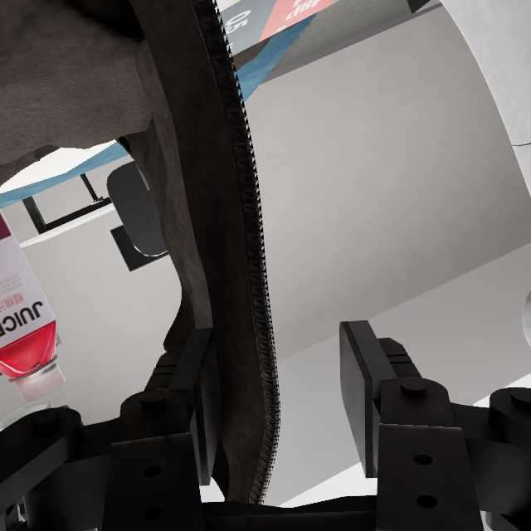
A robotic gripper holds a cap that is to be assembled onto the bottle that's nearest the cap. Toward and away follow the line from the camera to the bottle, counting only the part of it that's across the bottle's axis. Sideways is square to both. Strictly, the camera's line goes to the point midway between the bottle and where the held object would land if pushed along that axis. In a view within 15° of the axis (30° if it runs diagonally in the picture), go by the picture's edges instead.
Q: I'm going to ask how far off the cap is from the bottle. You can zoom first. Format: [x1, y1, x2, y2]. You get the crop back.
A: [0, 350, 120, 470]
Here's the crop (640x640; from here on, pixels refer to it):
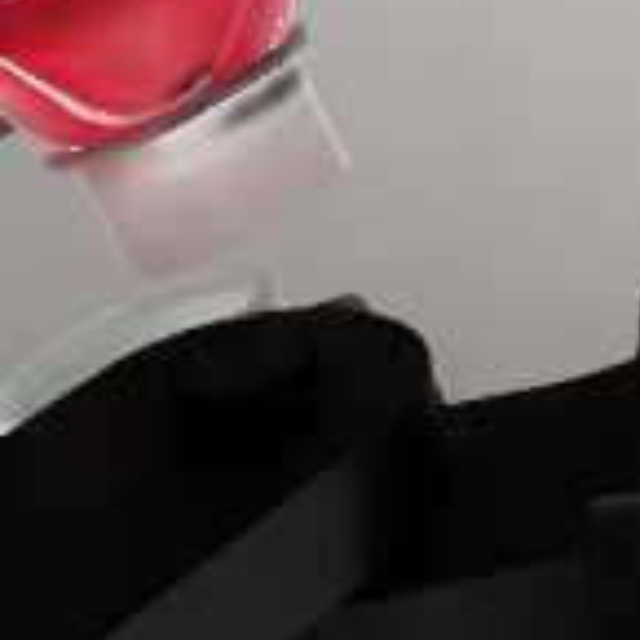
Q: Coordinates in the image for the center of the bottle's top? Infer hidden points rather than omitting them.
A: [240, 218]
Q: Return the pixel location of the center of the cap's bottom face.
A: [133, 340]
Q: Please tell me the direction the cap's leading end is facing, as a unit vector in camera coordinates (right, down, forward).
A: [-0.31, -0.93, -0.21]
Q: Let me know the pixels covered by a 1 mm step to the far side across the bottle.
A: 1.2
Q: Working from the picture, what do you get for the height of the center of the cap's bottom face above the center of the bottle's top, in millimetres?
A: 6.2 mm
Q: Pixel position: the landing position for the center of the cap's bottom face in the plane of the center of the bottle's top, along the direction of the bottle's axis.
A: [113, 303]
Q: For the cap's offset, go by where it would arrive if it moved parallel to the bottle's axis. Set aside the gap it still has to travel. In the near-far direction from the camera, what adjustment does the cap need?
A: Move it farther from the camera.
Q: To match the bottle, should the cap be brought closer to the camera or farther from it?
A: Farther
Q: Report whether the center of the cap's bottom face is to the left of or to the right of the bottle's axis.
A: left
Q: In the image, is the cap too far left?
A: Yes
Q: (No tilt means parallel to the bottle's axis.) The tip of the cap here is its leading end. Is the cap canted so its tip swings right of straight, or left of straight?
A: Right
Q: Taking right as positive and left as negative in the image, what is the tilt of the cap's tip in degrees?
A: 4°
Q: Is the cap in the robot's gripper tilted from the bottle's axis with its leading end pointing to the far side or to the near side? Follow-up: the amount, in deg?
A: near side, 5°
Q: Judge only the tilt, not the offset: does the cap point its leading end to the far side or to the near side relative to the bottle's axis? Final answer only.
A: near side
